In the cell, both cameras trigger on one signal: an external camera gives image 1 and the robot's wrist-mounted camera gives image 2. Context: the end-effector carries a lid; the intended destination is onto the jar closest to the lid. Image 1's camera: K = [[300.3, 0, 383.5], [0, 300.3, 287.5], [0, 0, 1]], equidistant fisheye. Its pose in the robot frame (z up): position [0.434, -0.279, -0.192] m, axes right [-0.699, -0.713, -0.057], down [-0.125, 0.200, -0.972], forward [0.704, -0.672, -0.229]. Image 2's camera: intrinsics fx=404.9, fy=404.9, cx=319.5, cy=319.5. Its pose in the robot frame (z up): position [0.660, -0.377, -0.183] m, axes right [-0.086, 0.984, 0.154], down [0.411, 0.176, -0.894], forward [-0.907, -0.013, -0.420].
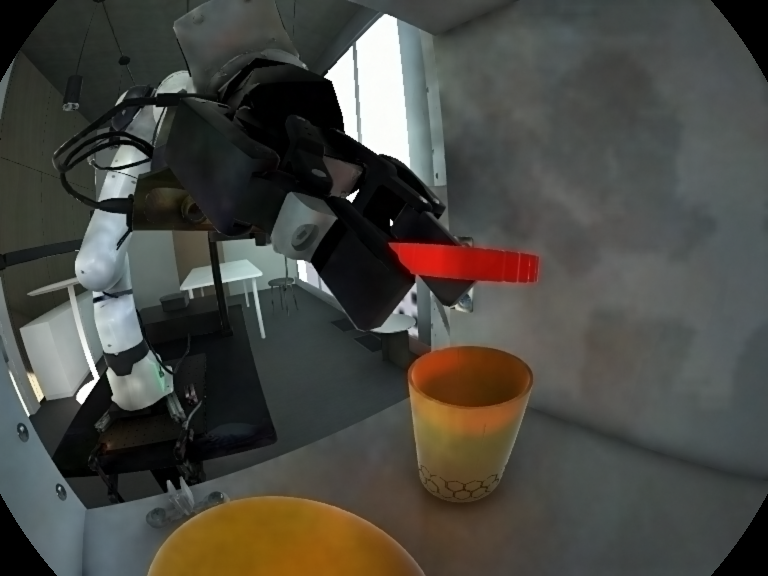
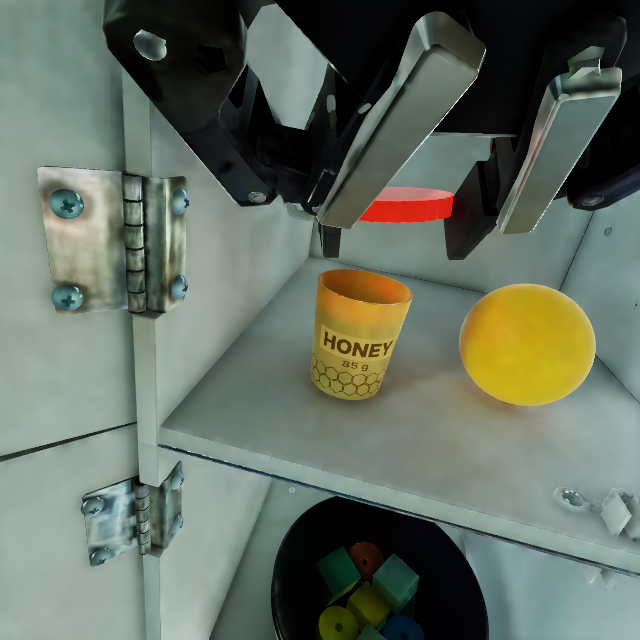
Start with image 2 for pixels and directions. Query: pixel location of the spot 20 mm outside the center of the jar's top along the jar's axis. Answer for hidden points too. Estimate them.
[374, 243]
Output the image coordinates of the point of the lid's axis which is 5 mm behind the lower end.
[391, 199]
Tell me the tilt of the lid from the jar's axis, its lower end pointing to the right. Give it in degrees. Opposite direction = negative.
9
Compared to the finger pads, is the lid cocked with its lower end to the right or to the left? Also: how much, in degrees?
right, 2°
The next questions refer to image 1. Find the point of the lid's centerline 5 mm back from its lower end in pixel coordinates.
[459, 257]
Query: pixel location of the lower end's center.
[457, 273]
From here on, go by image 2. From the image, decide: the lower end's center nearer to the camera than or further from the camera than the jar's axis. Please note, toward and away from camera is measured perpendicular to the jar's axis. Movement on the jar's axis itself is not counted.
nearer
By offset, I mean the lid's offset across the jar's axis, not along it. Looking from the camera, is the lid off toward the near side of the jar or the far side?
Near side
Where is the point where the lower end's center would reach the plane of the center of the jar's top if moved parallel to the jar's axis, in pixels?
[372, 289]
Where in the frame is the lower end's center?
[390, 212]
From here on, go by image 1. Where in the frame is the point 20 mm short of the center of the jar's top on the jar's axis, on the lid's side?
[473, 318]
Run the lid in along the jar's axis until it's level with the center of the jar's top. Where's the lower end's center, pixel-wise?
[456, 372]
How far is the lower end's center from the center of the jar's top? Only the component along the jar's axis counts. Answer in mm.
35.3 mm
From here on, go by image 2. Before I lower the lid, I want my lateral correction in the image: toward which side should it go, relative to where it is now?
The left.
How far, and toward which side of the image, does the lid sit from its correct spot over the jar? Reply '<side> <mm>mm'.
right 4.0mm
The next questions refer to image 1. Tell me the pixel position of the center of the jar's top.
[471, 371]
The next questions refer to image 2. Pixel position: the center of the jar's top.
[365, 285]
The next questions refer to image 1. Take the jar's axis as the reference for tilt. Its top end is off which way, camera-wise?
Away from the camera.
